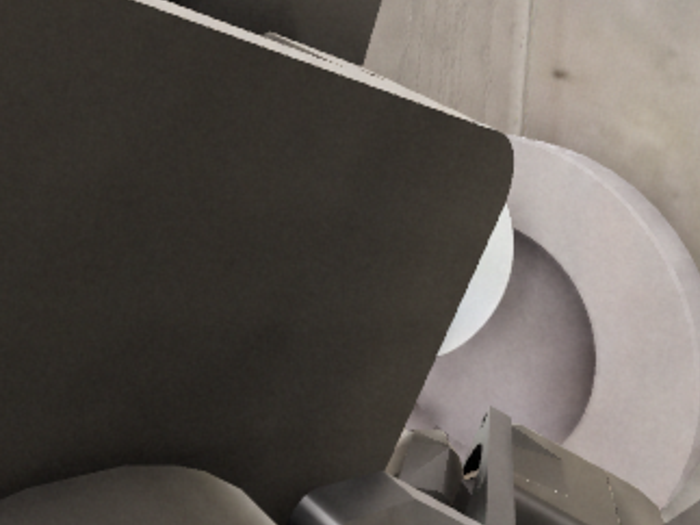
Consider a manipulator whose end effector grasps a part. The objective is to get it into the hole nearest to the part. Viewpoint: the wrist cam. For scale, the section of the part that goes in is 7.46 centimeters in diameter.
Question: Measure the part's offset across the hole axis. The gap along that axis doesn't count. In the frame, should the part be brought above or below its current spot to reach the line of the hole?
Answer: Below
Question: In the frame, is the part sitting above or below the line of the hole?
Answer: Above
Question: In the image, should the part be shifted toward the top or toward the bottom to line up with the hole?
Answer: Toward the bottom
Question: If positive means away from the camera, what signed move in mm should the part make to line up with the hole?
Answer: -14.4 mm
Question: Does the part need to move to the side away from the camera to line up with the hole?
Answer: No
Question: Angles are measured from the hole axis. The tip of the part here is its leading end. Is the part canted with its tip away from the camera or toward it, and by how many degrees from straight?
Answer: Tip away from the camera, 2°
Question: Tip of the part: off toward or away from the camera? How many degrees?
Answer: Away, 2°
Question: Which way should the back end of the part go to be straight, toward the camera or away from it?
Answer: Away from the camera, by 2°.
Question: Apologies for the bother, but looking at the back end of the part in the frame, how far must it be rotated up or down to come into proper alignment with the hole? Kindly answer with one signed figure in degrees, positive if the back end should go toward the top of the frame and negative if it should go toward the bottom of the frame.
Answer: -2°
